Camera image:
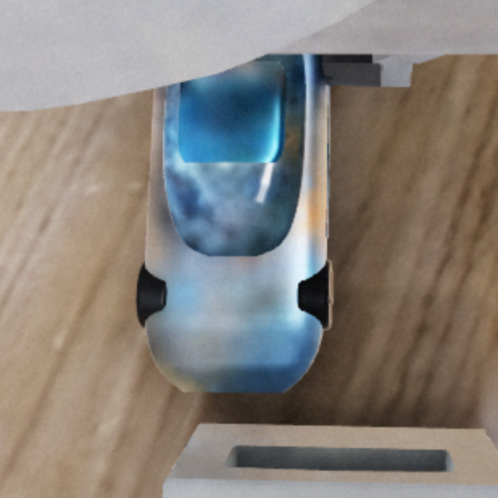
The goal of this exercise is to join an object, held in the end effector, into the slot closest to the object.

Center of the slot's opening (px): (340, 458)
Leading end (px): (233, 392)
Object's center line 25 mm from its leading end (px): (238, 237)
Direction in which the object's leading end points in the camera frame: [0.00, 0.97, -0.24]
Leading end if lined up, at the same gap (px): (341, 417)
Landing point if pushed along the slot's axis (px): (232, 429)
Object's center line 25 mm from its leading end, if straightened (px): (239, 237)
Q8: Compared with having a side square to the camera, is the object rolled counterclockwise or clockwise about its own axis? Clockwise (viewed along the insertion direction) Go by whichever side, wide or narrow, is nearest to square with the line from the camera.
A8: Clockwise
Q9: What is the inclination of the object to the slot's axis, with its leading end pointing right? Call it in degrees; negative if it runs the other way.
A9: +1
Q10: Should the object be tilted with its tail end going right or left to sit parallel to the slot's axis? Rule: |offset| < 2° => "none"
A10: none
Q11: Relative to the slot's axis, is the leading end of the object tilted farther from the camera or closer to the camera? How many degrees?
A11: 7° closer
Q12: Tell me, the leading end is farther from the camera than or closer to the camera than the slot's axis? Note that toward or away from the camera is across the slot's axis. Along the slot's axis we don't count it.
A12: Farther
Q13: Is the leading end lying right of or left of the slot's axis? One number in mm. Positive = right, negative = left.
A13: -16.8
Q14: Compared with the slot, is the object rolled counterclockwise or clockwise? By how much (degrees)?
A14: 3° clockwise
